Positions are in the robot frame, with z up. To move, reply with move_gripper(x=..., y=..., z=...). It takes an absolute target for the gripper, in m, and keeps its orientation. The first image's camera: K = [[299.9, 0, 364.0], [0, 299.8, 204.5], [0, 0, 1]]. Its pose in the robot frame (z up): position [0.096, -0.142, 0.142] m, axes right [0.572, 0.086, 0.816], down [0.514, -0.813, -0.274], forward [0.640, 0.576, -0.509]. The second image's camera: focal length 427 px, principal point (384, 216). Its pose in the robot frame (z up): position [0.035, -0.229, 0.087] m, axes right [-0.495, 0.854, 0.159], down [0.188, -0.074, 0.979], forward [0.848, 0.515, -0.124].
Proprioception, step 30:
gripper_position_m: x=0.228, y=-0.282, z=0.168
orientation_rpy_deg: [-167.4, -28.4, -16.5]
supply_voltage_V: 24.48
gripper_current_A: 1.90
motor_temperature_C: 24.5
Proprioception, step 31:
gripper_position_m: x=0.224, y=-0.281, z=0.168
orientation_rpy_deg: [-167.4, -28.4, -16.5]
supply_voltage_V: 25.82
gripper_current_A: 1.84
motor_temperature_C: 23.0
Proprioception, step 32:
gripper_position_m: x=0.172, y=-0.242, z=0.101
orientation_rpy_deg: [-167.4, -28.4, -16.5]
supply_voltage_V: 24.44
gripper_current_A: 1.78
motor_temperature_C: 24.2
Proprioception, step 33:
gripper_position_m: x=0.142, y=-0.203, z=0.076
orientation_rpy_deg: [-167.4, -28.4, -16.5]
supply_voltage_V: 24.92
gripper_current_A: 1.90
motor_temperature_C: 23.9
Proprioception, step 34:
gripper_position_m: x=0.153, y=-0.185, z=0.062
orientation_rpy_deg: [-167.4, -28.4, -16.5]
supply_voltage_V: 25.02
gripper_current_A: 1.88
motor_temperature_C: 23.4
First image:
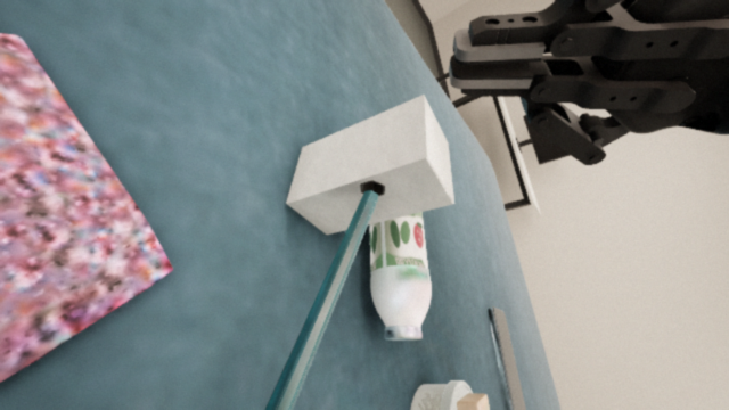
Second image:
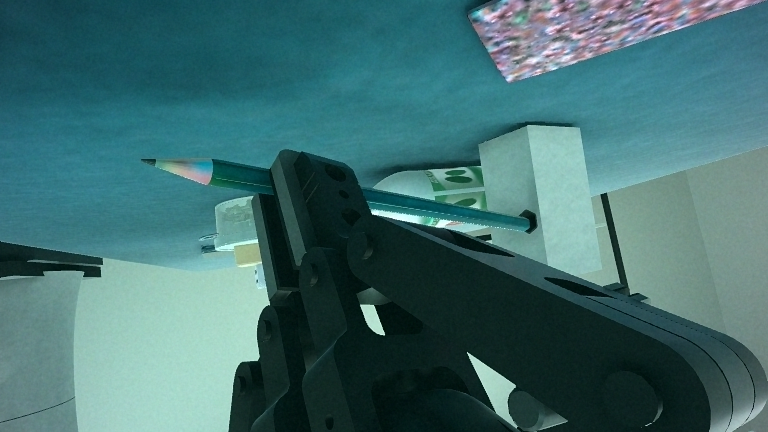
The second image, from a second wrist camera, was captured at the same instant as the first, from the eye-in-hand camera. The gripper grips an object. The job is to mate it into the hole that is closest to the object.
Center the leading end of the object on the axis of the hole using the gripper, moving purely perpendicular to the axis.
move_gripper(x=0.155, y=-0.185, z=0.061)
